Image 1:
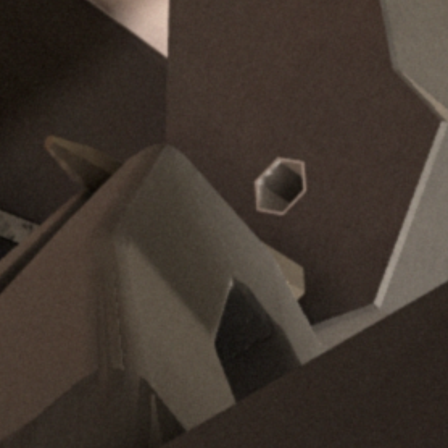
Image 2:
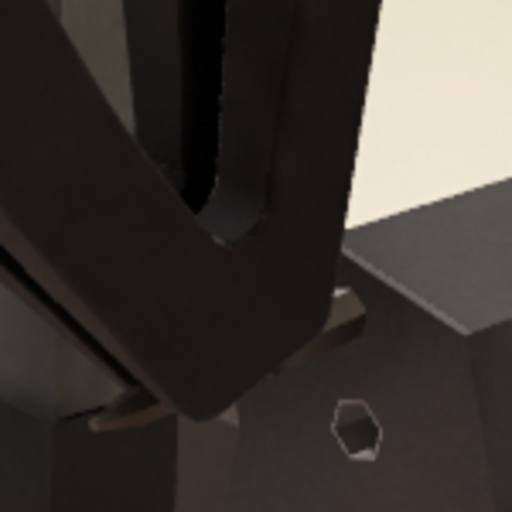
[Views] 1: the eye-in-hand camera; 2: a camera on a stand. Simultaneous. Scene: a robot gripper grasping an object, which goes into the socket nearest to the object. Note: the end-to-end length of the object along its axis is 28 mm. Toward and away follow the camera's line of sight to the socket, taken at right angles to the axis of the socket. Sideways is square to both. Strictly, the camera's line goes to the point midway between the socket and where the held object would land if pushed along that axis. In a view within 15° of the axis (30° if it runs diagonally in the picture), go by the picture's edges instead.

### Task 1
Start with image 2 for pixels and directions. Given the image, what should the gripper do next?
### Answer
Tilt the object's tail end 3.7° toward the top of the picture, pivoting on its leading end. Move the object 9.3 mm toward the bottom of the picture and 7.0 mm to the far side. Then slide it straight in.

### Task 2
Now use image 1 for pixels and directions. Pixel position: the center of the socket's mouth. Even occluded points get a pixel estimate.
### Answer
[280, 186]

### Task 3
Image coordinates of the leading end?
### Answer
[284, 288]

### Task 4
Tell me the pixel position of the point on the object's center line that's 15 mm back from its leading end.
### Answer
[165, 214]

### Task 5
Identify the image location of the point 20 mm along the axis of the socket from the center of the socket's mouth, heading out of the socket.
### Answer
[135, 88]

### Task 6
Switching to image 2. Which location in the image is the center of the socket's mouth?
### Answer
[356, 429]

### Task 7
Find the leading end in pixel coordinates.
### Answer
[347, 312]

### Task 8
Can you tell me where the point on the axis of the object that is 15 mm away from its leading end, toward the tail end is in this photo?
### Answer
[216, 370]

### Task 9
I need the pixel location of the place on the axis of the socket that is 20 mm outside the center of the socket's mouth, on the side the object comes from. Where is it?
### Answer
[180, 498]

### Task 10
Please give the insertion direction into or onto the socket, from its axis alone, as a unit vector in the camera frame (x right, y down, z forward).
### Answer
[0.58, -0.24, 0.78]

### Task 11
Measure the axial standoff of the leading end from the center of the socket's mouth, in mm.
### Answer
3.0

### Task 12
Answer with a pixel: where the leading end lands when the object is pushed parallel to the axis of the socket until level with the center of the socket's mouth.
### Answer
[372, 303]

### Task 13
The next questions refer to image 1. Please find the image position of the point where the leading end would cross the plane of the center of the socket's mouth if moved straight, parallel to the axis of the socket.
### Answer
[305, 300]

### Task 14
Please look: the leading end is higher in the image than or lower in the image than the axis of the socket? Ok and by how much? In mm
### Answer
6.9 mm lower

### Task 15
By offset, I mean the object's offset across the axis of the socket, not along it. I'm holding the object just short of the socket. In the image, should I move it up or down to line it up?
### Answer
up
